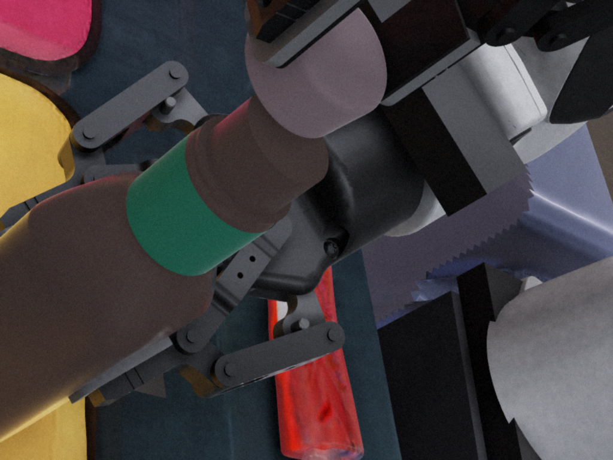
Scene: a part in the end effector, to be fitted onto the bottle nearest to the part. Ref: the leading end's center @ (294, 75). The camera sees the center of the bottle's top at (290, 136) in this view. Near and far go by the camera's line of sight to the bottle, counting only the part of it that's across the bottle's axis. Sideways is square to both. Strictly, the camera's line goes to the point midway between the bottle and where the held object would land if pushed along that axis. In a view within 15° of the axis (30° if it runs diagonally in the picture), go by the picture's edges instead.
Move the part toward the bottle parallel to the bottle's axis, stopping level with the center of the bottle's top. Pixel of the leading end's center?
(278, 88)

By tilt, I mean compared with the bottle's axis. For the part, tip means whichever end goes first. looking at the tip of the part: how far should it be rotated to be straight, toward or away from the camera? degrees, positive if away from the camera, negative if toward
-6°

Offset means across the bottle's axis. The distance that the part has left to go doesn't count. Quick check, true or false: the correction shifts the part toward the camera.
True

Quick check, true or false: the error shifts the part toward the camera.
False

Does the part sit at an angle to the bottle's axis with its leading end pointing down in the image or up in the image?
up

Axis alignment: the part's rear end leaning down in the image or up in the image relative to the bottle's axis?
down
